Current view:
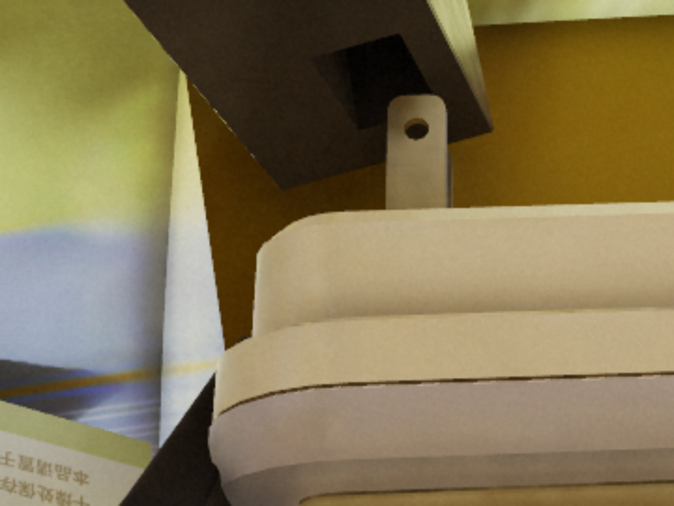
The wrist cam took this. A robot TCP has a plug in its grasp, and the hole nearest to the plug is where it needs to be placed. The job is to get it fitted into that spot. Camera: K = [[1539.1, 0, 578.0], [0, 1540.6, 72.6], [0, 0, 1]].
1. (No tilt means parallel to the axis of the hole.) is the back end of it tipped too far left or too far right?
left
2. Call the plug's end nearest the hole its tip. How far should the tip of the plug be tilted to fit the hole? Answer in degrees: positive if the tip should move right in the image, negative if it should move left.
-10°
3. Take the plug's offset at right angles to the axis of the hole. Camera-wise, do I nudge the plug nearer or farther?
nearer
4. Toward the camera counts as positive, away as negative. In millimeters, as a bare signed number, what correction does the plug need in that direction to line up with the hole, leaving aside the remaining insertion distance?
3.4
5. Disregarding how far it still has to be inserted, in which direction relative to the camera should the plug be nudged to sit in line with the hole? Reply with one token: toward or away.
toward
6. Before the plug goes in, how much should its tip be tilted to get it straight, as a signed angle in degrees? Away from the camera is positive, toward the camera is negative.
+2°
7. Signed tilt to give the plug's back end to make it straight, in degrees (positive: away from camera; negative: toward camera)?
-2°
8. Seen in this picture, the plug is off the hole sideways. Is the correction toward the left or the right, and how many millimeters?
Toward the left, 4.1 mm
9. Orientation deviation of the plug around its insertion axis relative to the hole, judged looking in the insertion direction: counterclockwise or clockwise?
clockwise
